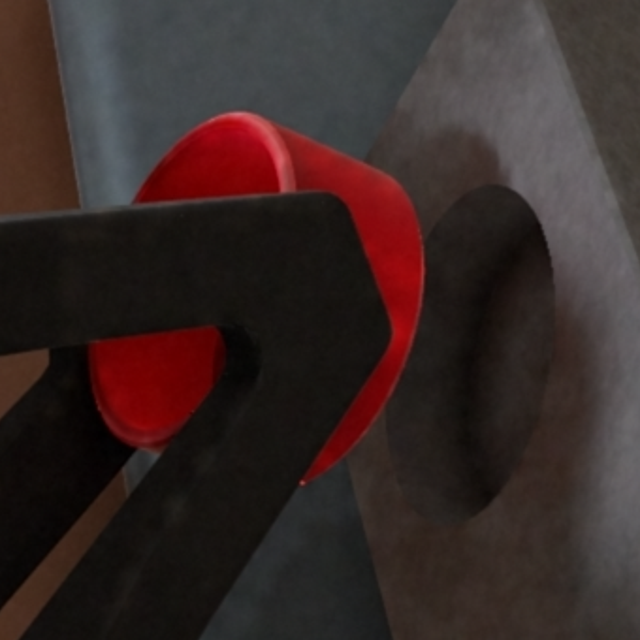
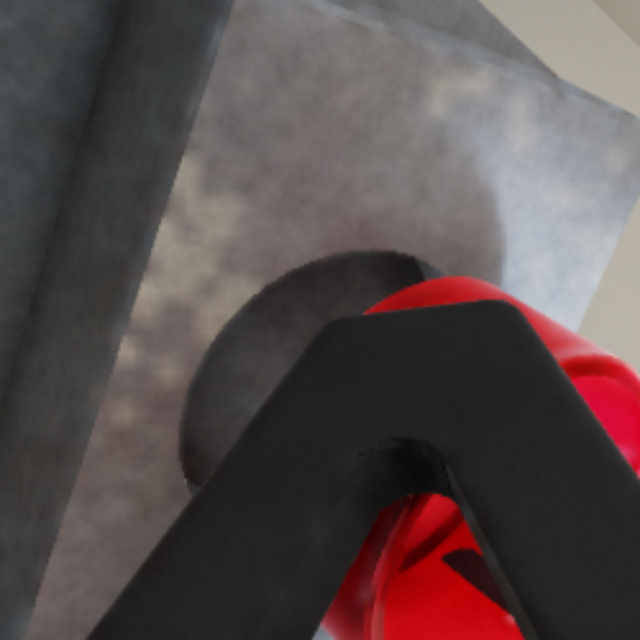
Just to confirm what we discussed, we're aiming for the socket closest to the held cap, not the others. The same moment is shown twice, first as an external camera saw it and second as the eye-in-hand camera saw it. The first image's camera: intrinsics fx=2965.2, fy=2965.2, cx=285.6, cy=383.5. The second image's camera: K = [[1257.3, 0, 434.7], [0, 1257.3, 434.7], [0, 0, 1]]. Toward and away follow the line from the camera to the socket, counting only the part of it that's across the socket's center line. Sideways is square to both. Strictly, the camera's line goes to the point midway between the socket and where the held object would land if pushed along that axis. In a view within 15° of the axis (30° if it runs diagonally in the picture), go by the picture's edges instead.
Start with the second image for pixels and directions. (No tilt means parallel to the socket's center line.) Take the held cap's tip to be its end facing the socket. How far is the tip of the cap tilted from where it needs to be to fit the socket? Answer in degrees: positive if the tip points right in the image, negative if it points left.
-6°
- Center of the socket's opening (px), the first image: (465, 354)
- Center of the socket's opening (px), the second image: (339, 407)
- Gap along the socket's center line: 12.4 mm

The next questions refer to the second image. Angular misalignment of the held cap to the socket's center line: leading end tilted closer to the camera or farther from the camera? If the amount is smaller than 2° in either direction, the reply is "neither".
Closer
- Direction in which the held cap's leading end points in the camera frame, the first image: [0.80, 0.29, 0.53]
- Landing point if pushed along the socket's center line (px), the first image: (442, 351)
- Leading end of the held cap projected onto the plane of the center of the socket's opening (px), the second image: (324, 371)
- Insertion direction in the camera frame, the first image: [0.90, 0.15, 0.41]
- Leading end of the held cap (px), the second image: (391, 438)
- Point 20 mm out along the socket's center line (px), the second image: (452, 522)

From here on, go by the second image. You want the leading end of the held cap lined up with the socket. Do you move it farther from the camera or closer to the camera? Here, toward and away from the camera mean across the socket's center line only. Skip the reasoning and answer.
Farther

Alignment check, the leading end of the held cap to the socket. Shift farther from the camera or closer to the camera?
Farther
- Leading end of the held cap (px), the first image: (323, 330)
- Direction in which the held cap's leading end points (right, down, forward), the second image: [-0.67, -0.49, 0.55]
